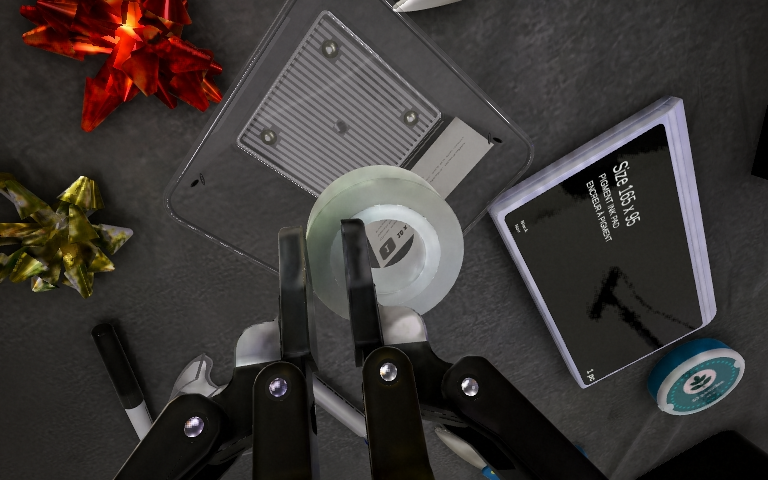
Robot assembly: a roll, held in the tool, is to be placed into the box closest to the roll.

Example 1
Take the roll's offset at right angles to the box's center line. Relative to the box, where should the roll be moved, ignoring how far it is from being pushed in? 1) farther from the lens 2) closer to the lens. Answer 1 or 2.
2
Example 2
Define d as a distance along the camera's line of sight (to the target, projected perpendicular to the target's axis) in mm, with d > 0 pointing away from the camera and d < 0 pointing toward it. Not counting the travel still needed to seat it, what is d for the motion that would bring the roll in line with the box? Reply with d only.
-21.1
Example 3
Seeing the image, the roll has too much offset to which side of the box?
The right
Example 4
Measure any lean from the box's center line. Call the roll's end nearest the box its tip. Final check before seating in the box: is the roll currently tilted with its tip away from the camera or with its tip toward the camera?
It is tilted with its tip 7.3° away from the camera.
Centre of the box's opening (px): x=358, y=180
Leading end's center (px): x=378, y=235
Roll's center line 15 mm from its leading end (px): x=384, y=252
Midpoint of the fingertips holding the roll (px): x=325, y=242
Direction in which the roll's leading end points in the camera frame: [-0.13, -0.38, 0.92]
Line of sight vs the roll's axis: 22.8°
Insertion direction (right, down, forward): [-0.17, -0.48, 0.86]
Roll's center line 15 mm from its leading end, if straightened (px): x=385, y=256
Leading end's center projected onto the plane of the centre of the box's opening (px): x=376, y=229
